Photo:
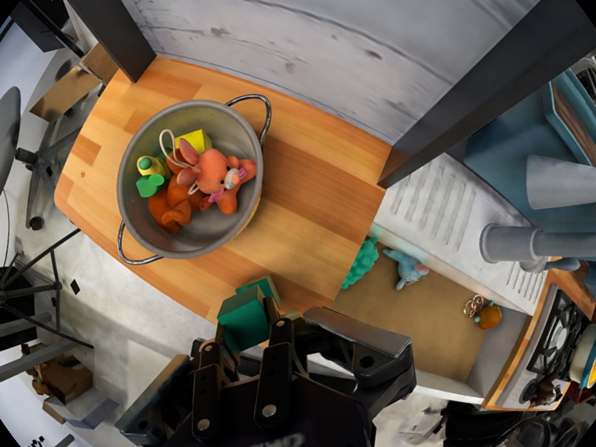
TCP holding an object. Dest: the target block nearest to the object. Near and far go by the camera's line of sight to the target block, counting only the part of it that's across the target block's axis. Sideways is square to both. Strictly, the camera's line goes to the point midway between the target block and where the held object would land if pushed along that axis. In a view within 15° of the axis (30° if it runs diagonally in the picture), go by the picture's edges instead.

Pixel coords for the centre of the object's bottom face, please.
[249, 308]
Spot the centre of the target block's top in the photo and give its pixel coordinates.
[257, 299]
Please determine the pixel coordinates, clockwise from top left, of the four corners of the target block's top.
[234, 289], [266, 278], [279, 309], [248, 320]
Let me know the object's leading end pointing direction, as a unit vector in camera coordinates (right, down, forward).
[-0.14, -0.08, 0.99]
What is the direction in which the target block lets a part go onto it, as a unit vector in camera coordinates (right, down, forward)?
[-0.03, 0.06, 1.00]
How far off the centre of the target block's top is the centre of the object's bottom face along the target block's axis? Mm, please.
Hard to tell at this size: about 11 to 33 mm. A closer look would settle it.
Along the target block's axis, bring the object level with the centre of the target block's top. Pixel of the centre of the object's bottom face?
[255, 299]
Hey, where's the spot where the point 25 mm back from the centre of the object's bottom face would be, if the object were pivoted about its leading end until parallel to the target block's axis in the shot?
[243, 319]
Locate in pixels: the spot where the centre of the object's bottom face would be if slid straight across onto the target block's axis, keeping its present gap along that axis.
[251, 308]
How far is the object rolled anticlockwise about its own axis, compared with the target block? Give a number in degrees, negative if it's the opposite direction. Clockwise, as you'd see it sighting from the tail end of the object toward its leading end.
6
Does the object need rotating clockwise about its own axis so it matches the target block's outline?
Yes
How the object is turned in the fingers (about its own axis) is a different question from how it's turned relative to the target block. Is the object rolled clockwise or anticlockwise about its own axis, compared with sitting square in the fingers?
Anticlockwise
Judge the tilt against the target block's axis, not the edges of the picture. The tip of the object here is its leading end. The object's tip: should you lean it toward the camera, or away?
away
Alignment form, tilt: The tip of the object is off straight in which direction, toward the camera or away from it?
The tip is off straight by 4° toward the camera.
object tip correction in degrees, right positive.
10
